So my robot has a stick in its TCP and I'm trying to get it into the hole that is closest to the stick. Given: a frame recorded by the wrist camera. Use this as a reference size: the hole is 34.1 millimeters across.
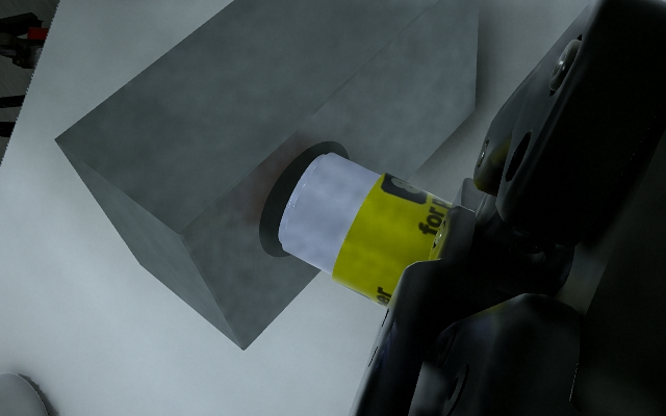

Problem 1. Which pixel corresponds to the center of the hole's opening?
(306,200)

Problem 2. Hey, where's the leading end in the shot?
(301,198)

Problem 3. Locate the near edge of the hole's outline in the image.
(276,181)

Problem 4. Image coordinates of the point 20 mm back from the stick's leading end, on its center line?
(374,234)

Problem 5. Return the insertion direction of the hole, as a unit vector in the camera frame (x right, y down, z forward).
[-0.74, -0.47, 0.47]

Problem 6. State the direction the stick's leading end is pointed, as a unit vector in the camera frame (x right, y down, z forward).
[-0.88, -0.44, 0.17]

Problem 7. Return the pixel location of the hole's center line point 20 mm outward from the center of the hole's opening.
(365,238)

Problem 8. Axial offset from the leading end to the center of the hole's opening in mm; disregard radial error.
4 mm

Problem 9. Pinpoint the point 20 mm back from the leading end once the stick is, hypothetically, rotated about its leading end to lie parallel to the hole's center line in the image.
(364,238)

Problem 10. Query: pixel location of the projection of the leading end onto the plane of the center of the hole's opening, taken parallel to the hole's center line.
(289,190)

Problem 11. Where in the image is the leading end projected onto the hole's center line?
(318,208)

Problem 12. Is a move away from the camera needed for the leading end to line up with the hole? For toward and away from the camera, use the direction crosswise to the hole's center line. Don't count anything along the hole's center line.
Yes

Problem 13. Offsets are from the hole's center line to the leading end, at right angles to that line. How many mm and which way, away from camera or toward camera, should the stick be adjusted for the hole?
10 mm away from the camera.

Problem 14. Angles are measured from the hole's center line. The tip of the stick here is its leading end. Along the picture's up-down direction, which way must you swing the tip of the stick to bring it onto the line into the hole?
Upward

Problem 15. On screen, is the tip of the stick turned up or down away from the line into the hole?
down

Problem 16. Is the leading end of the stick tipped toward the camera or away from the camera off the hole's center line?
Toward

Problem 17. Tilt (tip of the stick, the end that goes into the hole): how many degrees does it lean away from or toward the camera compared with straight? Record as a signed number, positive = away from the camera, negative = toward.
-18°

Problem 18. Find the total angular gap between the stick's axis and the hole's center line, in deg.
19°
